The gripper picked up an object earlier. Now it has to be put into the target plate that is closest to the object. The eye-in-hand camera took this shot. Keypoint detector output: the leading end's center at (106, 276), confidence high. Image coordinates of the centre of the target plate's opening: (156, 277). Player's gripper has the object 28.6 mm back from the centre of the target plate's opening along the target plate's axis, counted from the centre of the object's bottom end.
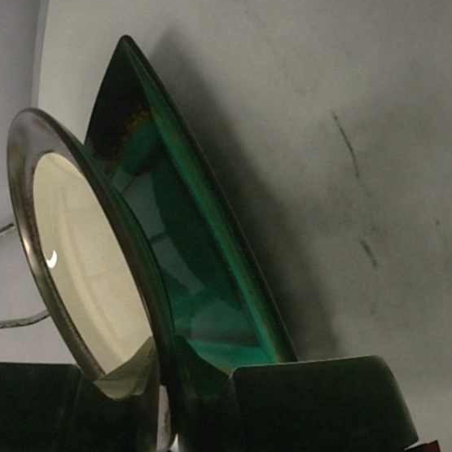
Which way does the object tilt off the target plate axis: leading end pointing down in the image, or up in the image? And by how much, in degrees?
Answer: Down, 3°
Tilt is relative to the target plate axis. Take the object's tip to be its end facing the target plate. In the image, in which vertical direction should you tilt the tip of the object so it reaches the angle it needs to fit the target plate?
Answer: Up
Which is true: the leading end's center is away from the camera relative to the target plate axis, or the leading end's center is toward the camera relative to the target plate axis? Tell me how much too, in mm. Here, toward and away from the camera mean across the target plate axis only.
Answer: Away, 6.1 mm
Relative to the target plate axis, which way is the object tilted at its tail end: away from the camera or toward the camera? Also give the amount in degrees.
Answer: Toward, 6°
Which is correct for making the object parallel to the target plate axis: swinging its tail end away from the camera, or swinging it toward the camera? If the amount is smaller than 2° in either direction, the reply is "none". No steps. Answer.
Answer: Away
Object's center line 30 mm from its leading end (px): (65, 293)
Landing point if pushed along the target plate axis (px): (142, 258)
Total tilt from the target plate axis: 7°
